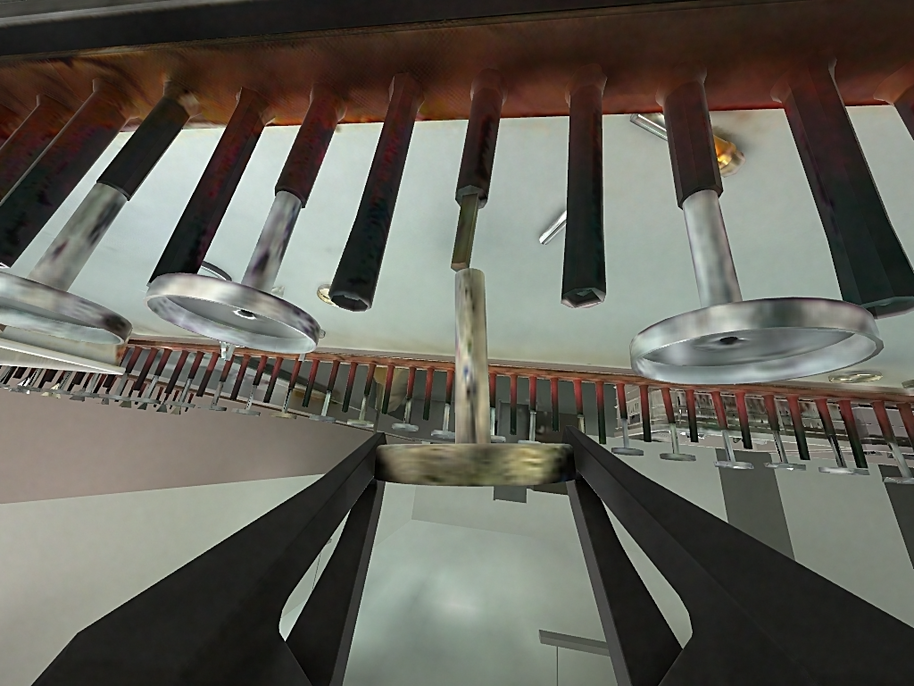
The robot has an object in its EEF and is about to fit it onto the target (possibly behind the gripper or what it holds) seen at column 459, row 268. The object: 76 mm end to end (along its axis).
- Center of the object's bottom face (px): (469,276)
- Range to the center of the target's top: 13.8 cm
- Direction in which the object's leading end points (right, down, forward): [0.00, -0.95, 0.33]
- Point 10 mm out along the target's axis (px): (457,288)
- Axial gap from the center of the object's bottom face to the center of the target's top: 6.7 mm

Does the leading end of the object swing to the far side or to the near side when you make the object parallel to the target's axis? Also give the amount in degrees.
1° to the far side

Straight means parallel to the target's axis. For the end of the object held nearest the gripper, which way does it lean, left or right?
right

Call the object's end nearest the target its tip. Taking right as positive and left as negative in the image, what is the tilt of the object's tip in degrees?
-6°

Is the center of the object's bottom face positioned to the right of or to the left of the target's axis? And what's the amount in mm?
4.5 mm right

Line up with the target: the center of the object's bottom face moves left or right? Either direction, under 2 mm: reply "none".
Left

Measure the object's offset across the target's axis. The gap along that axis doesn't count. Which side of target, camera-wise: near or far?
Near.

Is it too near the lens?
Yes
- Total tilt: 6°
